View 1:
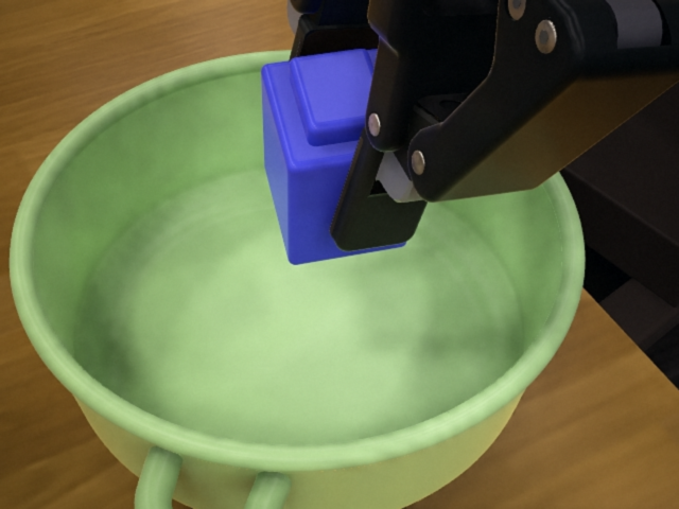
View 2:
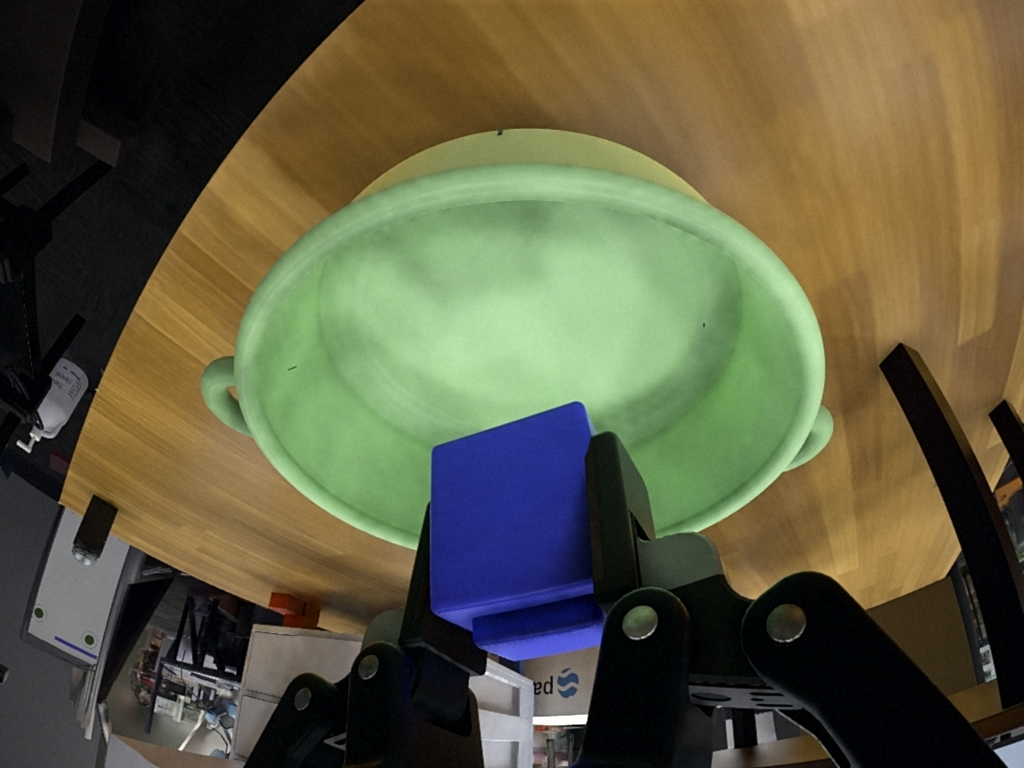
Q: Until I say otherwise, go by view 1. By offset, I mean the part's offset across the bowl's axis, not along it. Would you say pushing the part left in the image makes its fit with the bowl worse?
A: No
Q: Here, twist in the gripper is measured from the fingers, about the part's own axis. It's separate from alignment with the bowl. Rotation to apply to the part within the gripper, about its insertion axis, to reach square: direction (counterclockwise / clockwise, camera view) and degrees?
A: counterclockwise, 9°
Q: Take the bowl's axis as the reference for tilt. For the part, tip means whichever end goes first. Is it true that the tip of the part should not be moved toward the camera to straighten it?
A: No
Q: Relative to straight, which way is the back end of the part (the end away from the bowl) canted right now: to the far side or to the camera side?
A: Camera side
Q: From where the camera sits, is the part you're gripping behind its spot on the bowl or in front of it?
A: In front
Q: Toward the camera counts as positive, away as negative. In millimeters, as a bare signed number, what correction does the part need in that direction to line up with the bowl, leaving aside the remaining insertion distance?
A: -1.0
